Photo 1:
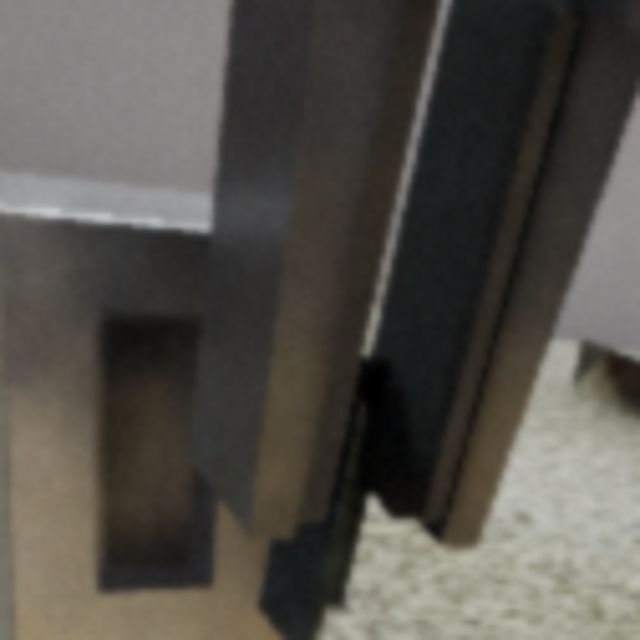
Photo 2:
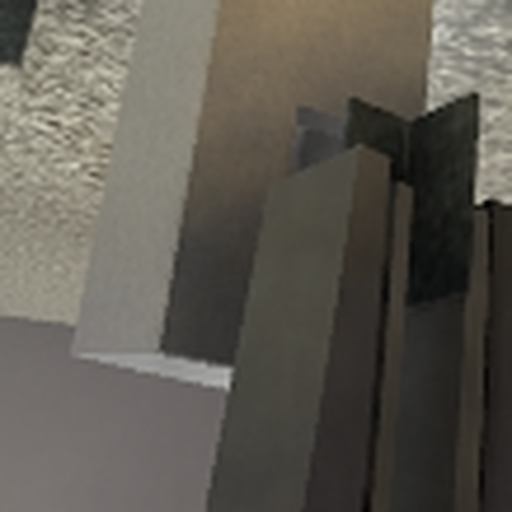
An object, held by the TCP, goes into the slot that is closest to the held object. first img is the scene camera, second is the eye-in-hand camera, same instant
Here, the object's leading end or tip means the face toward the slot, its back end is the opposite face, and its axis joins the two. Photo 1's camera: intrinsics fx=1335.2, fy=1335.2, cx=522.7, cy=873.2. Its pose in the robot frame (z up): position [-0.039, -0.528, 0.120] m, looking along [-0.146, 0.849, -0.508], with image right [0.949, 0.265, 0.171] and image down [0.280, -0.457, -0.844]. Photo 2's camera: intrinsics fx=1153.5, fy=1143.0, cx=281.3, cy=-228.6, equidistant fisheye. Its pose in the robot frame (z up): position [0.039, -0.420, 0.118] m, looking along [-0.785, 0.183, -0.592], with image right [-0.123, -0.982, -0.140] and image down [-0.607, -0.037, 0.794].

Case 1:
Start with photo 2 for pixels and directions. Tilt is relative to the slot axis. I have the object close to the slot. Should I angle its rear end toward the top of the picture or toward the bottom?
Bottom
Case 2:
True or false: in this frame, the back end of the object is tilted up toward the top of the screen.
True
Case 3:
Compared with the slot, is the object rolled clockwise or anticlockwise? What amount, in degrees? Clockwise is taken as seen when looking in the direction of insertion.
Clockwise, 4 degrees
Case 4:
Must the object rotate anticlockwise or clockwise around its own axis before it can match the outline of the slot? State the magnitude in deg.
Anticlockwise, 4 degrees
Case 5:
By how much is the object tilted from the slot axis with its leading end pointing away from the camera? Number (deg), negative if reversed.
-3
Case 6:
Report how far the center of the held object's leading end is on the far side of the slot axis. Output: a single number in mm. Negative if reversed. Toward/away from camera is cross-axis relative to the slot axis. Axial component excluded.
-9.1
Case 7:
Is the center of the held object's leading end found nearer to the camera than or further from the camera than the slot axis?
Nearer
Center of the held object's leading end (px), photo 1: (322, 484)
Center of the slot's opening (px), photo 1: (160, 459)
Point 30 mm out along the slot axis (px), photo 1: (281, 564)
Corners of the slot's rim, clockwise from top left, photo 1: (97, 311), (225, 318), (213, 587), (98, 593)
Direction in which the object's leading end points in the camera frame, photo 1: [-0.50, -0.61, 0.62]
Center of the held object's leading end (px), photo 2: (370, 208)
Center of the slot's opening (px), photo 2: (325, 216)
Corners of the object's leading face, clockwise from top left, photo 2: (348, 97), (410, 125), (392, 322), (324, 300)
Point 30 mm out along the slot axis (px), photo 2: (486, 178)
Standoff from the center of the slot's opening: 20.5 mm
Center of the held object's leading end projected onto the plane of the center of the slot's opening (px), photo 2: (268, 230)
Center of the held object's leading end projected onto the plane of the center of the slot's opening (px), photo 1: (237, 422)
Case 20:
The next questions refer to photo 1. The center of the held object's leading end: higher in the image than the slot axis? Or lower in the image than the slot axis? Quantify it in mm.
Higher, 2.2 mm
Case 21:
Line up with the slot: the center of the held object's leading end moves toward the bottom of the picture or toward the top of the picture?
Down
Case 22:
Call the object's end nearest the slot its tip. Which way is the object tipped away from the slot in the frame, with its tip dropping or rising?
rising
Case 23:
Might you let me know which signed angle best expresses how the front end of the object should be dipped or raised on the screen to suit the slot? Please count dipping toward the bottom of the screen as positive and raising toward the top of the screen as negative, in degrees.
+6°
